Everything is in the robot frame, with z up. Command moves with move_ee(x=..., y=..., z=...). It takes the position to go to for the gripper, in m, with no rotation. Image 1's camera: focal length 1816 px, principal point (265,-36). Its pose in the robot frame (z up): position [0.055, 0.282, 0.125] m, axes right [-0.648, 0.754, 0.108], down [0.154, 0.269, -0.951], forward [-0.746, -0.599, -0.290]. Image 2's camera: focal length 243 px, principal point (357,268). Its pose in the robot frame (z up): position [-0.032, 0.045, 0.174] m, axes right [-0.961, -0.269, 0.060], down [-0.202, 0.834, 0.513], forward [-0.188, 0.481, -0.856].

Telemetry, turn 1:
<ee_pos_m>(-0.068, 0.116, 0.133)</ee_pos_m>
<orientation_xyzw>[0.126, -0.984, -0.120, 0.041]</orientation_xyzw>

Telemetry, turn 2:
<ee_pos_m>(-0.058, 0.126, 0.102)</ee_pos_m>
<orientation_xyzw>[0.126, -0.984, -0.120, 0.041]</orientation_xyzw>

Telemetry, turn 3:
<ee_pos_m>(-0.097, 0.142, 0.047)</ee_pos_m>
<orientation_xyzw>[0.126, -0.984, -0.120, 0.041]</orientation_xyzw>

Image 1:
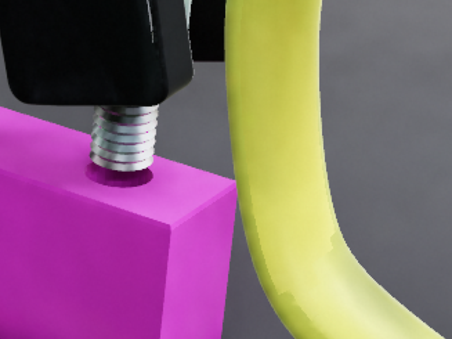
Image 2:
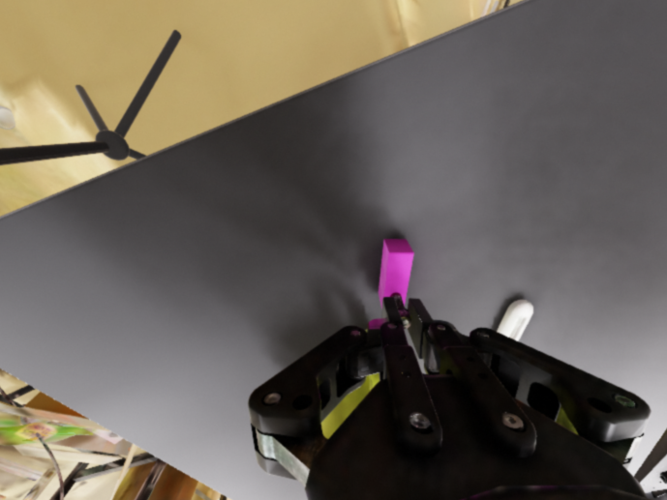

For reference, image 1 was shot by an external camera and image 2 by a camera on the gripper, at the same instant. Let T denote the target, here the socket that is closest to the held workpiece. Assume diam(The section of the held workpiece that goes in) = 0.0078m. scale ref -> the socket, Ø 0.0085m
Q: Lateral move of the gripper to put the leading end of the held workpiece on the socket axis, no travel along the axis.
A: move_ee(x=-0.097, y=0.142, z=0.047)

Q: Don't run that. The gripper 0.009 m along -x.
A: move_ee(x=-0.106, y=0.142, z=0.047)

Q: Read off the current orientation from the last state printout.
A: [0.126, -0.984, -0.120, 0.041]

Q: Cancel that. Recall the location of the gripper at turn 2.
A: (-0.058, 0.126, 0.102)
